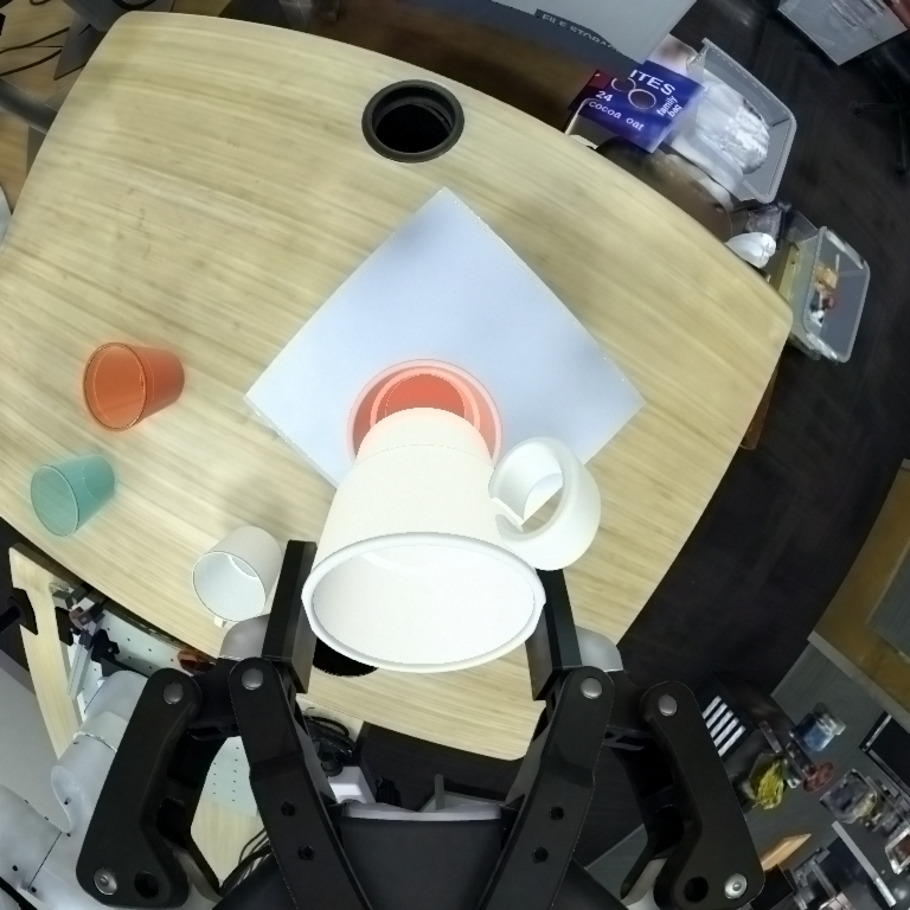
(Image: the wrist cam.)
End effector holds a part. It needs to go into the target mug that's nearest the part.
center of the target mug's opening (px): x=424, y=438
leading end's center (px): x=423, y=461
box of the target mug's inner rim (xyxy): [353, 366, 496, 506]
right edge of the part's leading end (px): x=488, y=460
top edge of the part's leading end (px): x=422, y=405
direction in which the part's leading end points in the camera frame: [-0.05, -0.60, 0.80]
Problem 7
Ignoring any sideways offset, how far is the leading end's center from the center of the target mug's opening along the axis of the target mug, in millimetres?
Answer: Hard to tell when looking along the axis: roughly 14 to 33 mm. A look from the side would settle it.
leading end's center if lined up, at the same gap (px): x=424, y=448
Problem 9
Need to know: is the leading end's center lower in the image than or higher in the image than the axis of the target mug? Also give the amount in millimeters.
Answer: lower, 5 mm
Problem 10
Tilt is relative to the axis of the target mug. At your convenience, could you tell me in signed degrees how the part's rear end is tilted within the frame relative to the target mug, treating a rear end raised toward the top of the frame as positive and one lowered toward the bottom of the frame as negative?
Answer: -23°
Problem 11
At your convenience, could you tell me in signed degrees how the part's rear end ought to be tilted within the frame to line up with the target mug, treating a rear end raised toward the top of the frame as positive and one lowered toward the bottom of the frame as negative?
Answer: +23°
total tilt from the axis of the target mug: 23°
